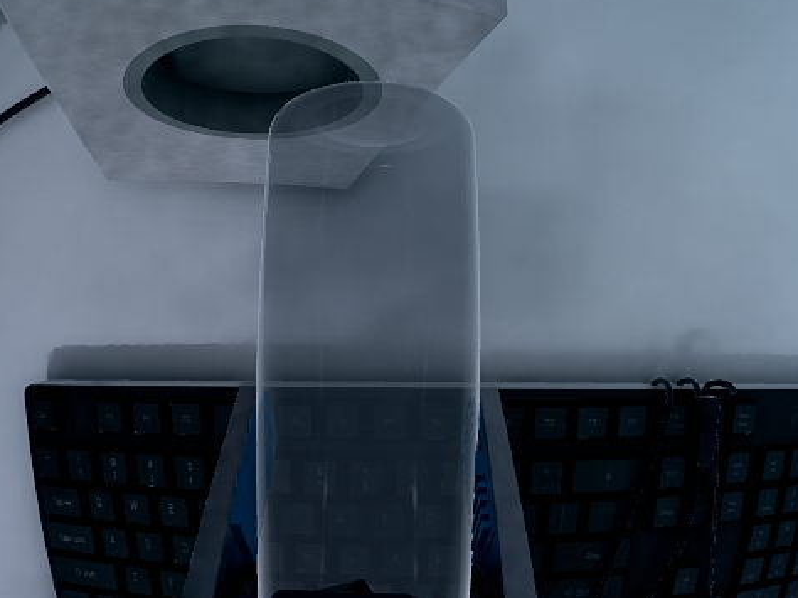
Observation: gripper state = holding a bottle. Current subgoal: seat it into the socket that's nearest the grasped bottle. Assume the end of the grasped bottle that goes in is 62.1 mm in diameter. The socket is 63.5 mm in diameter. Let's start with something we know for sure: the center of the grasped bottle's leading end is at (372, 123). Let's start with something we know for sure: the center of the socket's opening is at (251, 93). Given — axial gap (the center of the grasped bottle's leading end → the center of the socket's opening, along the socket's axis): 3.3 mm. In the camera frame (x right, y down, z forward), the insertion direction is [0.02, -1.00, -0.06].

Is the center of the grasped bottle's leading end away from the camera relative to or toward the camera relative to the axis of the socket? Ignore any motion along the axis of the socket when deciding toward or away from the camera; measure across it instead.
Away
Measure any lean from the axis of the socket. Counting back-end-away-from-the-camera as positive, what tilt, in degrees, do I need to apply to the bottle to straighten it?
3 degrees
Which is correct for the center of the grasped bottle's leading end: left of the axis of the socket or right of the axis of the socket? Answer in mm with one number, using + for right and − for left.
35.9
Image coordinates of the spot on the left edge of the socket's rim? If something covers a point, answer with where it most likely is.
(144, 97)
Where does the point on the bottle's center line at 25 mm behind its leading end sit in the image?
(371, 198)
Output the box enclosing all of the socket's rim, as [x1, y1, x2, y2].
[141, 36, 363, 133]
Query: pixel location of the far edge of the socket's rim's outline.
(260, 133)
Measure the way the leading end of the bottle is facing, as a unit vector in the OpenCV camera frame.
[0.02, -1.00, -0.01]
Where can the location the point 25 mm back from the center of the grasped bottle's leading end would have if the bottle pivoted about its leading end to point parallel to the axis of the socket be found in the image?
(370, 199)
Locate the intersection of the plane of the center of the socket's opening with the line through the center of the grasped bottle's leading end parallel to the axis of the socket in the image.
(372, 113)
